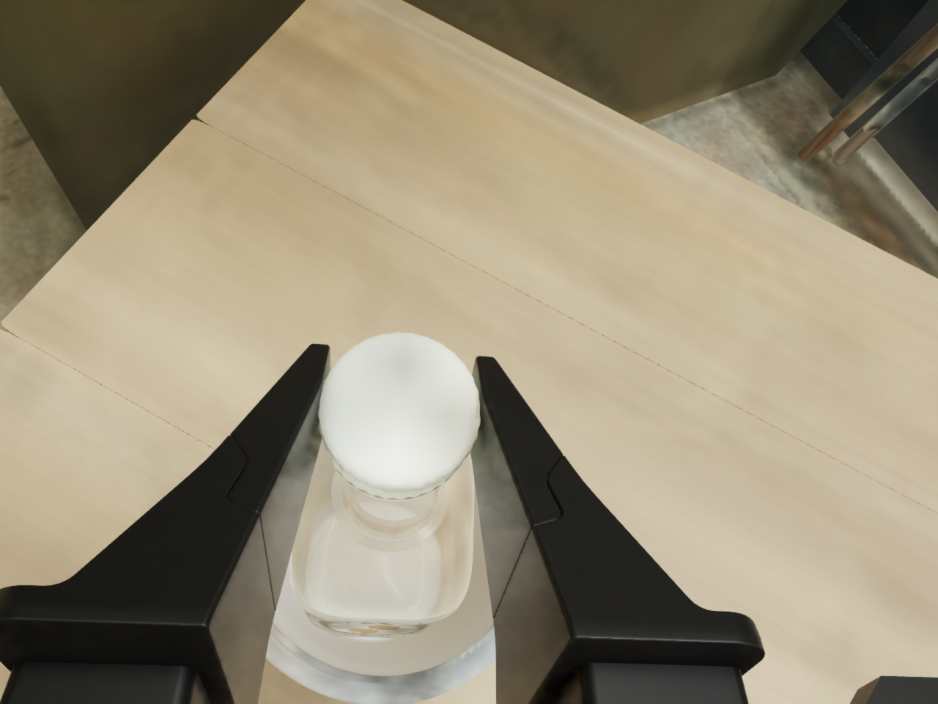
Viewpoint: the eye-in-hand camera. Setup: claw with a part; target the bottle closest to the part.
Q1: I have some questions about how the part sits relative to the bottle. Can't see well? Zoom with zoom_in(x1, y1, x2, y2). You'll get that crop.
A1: zoom_in(280, 330, 550, 600)
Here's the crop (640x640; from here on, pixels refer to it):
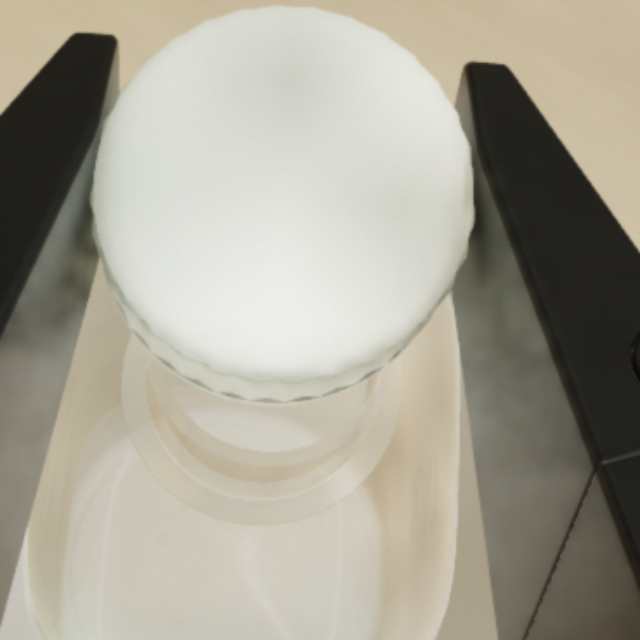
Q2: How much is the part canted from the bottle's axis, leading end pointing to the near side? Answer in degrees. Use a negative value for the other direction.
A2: -6.6
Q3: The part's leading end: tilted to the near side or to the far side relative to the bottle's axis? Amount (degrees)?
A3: 6.6° to the far side
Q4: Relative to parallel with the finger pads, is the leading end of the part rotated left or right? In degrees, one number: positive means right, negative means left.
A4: -0.1
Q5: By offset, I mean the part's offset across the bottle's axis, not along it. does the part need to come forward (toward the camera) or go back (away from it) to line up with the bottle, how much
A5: forward, 7.2 mm
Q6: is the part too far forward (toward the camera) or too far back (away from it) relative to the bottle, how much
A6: too far back, 7.2 mm
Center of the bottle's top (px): (272, 337)
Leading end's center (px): (277, 229)
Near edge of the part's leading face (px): (241, 403)
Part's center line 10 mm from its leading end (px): (281, 207)
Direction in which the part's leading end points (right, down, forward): [-0.13, 0.28, 0.95]
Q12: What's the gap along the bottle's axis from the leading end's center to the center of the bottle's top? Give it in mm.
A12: Unclear when looking along the axis: roughly 2 to 20 mm. A look from the side would settle it.
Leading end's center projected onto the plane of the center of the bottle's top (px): (270, 264)
